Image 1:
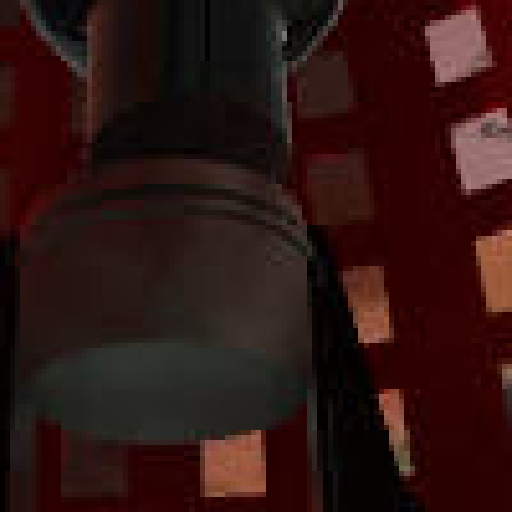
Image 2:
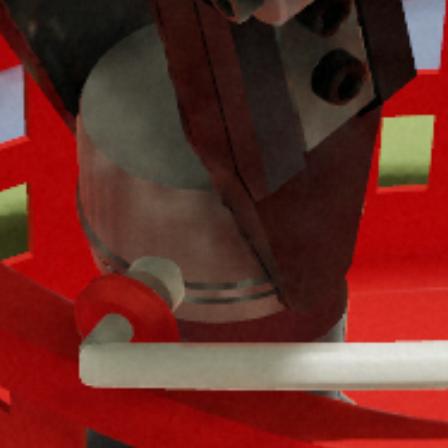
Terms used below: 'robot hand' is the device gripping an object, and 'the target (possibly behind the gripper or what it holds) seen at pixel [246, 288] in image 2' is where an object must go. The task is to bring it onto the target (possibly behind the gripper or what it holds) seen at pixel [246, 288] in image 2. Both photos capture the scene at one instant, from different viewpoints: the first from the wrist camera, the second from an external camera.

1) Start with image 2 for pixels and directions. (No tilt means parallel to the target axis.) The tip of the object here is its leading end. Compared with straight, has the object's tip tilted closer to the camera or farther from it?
Farther from the camera.
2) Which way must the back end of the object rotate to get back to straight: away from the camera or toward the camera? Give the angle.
Away from the camera, 6°
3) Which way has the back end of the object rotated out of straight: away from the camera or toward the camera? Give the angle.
Toward the camera, 6°
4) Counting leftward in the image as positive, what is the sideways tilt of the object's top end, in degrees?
6°
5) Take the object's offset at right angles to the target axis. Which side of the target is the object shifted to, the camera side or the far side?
The far side, 0.9 mm.
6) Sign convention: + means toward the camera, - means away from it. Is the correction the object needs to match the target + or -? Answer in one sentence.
The correction is +.
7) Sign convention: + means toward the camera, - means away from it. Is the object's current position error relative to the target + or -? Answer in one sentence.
The error is -.
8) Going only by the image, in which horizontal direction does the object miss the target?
Leftward
